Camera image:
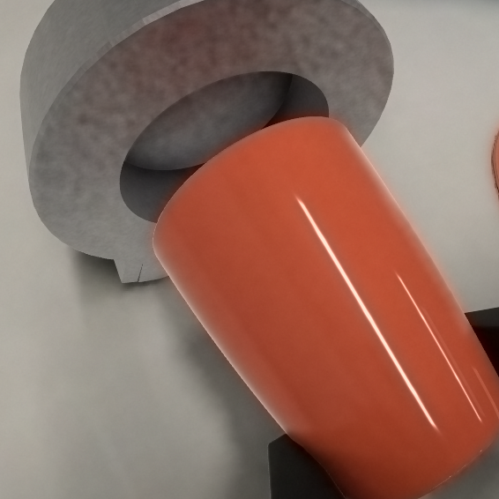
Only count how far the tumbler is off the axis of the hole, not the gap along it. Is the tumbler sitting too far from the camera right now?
No

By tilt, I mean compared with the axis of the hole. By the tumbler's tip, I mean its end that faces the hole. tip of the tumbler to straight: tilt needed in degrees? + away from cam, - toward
+2°

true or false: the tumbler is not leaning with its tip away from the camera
true

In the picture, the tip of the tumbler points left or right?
left

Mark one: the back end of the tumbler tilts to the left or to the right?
right

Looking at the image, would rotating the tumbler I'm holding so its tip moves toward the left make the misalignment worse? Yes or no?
Yes
